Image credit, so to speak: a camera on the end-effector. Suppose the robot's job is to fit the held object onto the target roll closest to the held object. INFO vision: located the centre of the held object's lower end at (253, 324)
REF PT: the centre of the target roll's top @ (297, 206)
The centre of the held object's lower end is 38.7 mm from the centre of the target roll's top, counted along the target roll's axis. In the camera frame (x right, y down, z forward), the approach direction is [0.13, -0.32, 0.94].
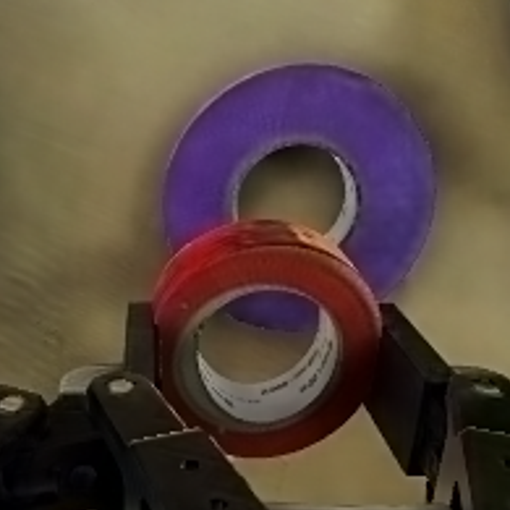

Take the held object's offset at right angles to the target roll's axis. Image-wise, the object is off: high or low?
Low
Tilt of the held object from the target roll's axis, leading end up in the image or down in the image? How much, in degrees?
Up, 6.9°
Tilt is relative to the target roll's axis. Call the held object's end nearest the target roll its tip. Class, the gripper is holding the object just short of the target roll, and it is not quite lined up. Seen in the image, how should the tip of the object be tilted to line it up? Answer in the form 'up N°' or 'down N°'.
down 6.9°
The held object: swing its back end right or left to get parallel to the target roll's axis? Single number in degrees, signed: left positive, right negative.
6.2
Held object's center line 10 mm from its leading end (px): (260, 344)
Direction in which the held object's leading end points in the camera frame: [0.02, -0.43, 0.90]
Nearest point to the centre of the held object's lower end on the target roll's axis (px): (315, 236)
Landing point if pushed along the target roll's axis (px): (247, 280)
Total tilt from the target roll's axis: 9.3°
